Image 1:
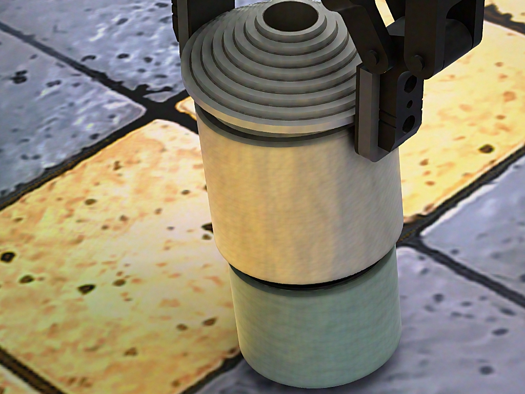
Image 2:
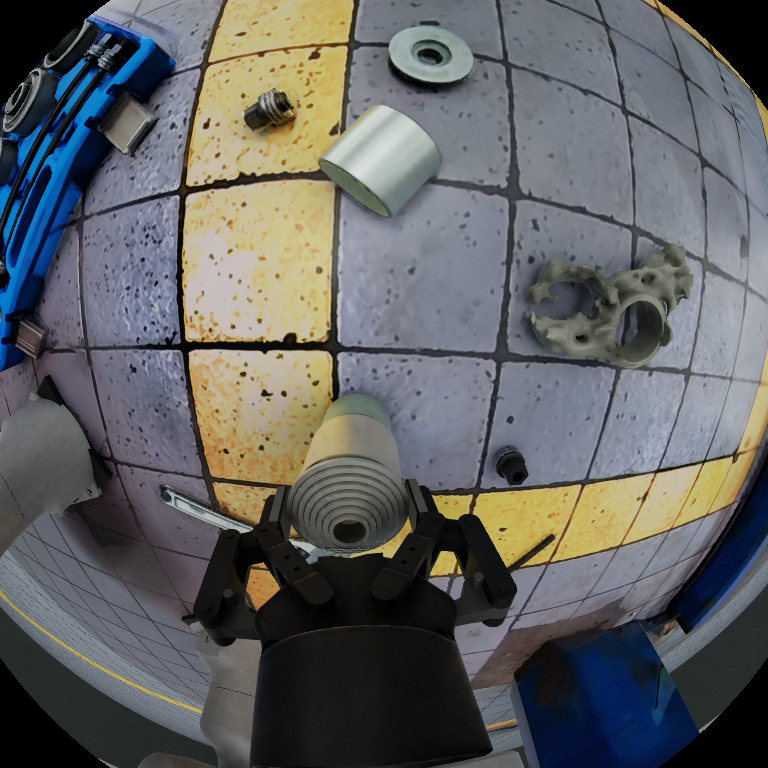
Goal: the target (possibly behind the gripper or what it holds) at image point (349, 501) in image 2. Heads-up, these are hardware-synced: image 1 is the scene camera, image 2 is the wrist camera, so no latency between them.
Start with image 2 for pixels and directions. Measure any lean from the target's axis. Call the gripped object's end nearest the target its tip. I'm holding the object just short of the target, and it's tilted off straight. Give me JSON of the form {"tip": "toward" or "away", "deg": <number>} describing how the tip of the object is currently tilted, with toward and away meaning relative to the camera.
{"tip": "away", "deg": 2}
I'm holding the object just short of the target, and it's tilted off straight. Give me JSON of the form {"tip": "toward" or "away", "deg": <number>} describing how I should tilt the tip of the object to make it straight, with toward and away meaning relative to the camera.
{"tip": "toward", "deg": 2}
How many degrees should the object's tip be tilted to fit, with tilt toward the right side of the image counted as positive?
5°
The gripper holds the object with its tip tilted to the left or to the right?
The tip is tilted to the left.
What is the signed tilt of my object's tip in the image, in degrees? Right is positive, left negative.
-5°
